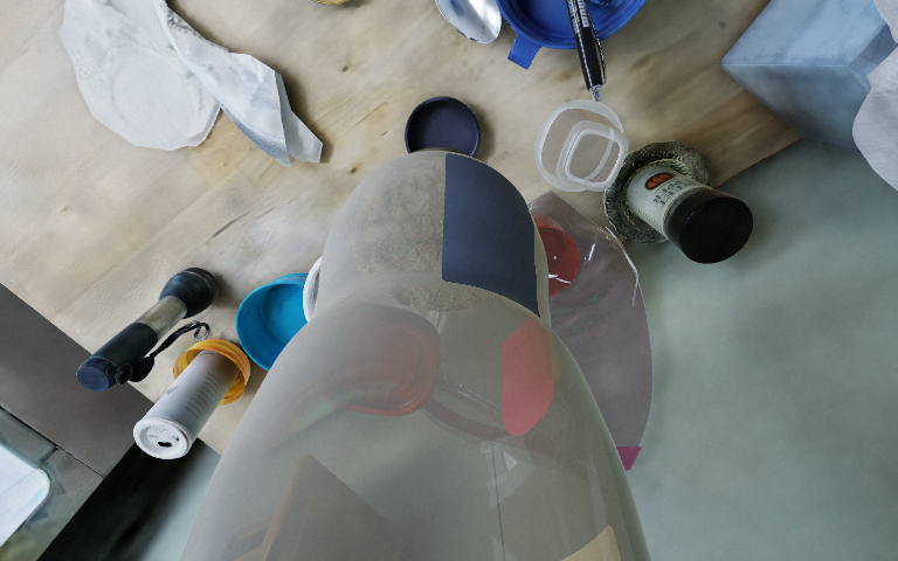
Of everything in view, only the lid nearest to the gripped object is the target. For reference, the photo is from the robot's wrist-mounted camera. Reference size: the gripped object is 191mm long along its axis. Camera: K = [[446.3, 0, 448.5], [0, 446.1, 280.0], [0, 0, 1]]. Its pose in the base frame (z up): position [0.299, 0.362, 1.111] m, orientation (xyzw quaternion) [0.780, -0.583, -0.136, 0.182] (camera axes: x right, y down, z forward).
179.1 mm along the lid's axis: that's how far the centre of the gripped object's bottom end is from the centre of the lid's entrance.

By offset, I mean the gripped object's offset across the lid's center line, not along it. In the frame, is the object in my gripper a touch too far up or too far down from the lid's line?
down
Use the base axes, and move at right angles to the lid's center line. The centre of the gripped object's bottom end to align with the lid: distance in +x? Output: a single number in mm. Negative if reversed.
4.5
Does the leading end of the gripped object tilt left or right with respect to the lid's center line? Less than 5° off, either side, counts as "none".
none
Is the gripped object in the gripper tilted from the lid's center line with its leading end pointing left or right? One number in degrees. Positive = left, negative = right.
0
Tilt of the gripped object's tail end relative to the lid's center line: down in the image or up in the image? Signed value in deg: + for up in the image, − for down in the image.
-9
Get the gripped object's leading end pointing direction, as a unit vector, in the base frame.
[0.15, 0.04, -0.99]
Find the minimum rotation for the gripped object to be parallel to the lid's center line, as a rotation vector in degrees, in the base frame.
[-2, 9, 0]
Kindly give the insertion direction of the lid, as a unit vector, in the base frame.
[0.00, 0.00, -1.00]
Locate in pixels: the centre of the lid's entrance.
(442, 137)
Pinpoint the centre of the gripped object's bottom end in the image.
(438, 204)
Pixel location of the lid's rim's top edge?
(442, 99)
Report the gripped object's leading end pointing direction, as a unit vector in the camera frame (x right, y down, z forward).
[0.00, -0.57, 0.82]
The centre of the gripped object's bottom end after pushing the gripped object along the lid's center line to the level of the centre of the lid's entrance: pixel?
(443, 143)
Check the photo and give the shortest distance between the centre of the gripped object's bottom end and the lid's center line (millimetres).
4.8
